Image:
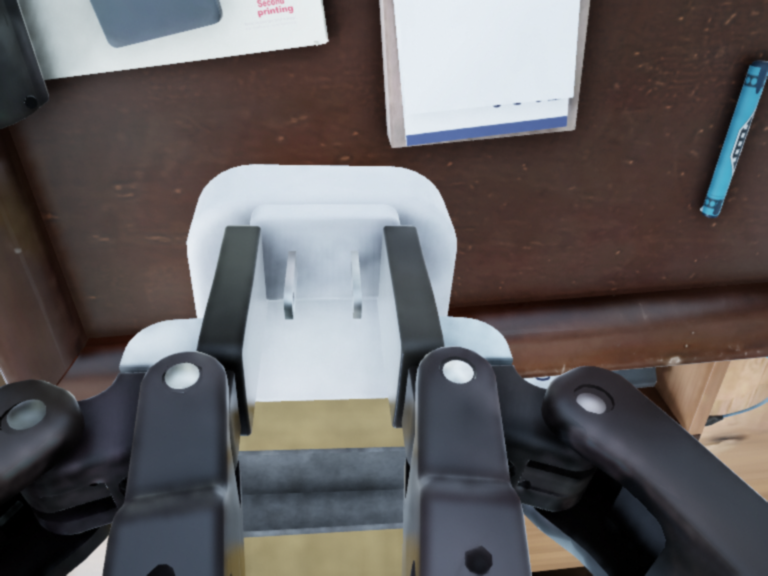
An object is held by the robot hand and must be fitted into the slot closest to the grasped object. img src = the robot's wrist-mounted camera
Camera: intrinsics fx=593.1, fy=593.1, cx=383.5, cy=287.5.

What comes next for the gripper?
Swing the object's rear end 6° to the far side, pivoting on its leading end. Move the object 2.1 mm right and 12.0 mm to the near side. Then slide it straight in.
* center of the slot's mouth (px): (330, 488)
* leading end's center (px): (323, 374)
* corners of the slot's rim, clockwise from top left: (221, 456), (434, 450), (449, 523), (207, 533)
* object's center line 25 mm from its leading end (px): (323, 306)
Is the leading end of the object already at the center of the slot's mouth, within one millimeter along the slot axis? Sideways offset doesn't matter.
no
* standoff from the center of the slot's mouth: 32.5 mm
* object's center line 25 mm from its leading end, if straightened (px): (324, 299)
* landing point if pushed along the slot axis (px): (323, 456)
